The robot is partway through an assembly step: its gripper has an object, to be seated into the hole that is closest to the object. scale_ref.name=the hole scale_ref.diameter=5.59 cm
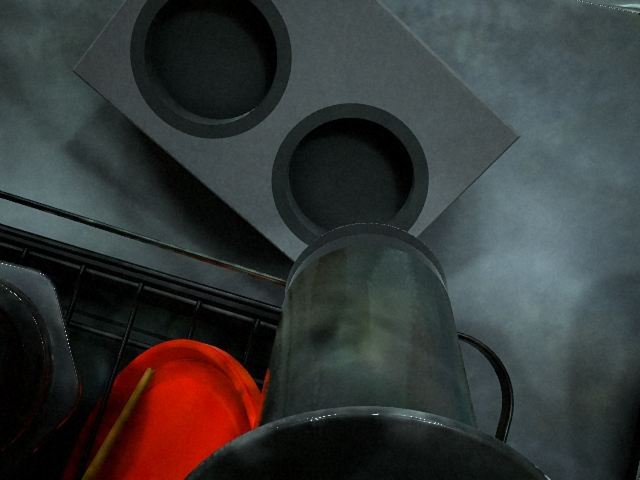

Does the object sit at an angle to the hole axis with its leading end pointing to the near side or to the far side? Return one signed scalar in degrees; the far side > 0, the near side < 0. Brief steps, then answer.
Leading end at (365, 297)
50 mm back along its center line: (366, 380)
If it were straight, that would be at (363, 368)
The difference has a component of 12.0 px to the far side
At about 3.25 px/mm, that's 12.0 / 3.25 = 3.7 mm
Its back end leans asin(3.7 / 50) = 4° that way, so its leading end points to the near side
Final answer: -4
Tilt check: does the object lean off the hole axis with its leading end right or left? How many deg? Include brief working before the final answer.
Leading end at (365, 297)
50 mm back along its center line: (366, 380)
If it were straight, that would be at (363, 368)
The difference has a component of 3.8 px right
At about 3.65 px/mm, that's 3.8 / 3.65 = 1.0 mm
Its back end leans asin(1.0 / 50) = 1° that way, so its leading end points left
Final answer: 1° left
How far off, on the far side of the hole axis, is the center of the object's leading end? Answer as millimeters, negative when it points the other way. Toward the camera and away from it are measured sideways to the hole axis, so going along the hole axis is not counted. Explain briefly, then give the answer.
Leading end at (365, 297), hole at (349, 182)
Gap along the axis ≈ 77.0 mm
Pushed straight in, it lands at (368, 229)
Its miss has a component of 45.4 px to the far side
Scale that way ≈ 2.23 px/mm
Offset = 45.4 / 2.23 = 20.4 mm
Final answer: 20.4
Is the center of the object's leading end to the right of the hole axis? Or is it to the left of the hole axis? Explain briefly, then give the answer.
Leading end at (365, 297), hole at (349, 182)
Gap along the axis ≈ 77.0 mm
Pushed straight in, it lands at (368, 229)
Its miss has a component of 22.4 px right
Scale that way ≈ 2.31 px/mm
Offset = 22.4 / 2.31 = 9.7 mm
Final answer: Right
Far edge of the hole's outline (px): (344, 244)
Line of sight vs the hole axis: 14°
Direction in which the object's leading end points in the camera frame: [0.06, -0.38, 0.92]
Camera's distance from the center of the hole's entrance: 31.7 cm
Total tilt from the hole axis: 4°
